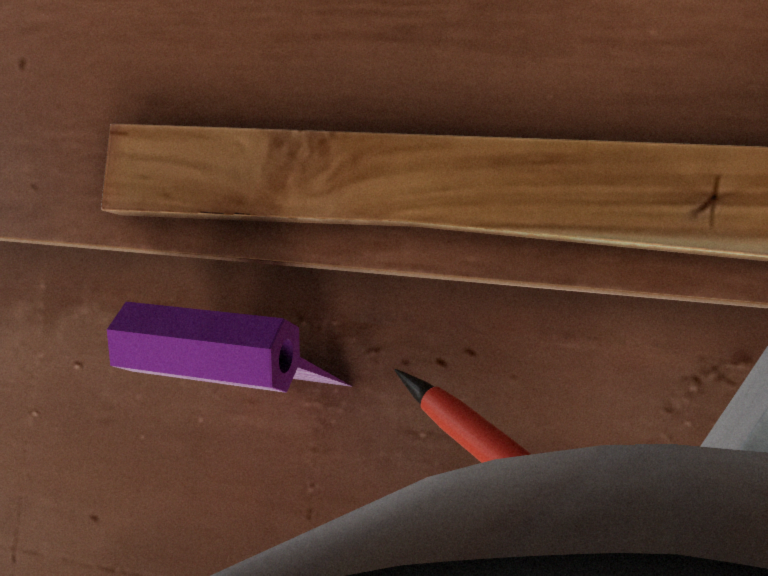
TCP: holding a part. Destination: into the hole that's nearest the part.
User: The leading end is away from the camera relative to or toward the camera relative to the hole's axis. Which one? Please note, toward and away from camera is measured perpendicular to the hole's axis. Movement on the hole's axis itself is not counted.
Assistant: Away
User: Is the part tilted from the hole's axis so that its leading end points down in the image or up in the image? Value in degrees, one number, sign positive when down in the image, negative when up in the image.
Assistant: -27
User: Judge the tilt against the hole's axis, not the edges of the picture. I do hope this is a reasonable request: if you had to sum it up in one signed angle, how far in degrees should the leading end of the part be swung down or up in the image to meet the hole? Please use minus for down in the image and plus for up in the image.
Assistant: -27°
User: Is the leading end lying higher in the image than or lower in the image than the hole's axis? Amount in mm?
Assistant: 0 mm
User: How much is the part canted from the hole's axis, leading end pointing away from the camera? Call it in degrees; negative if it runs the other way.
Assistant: 21
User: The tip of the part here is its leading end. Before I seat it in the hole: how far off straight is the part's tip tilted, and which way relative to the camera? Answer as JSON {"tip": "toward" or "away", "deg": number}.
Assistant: {"tip": "away", "deg": 21}
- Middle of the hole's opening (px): [286, 356]
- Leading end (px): [395, 369]
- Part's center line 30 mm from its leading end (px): [475, 434]
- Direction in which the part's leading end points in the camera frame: [-0.66, -0.47, 0.59]
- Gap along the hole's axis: 32 mm
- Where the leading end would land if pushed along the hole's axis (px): [288, 356]
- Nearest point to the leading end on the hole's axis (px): [393, 369]
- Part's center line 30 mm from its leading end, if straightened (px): [505, 383]
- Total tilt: 34 deg
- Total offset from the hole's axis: 2 mm
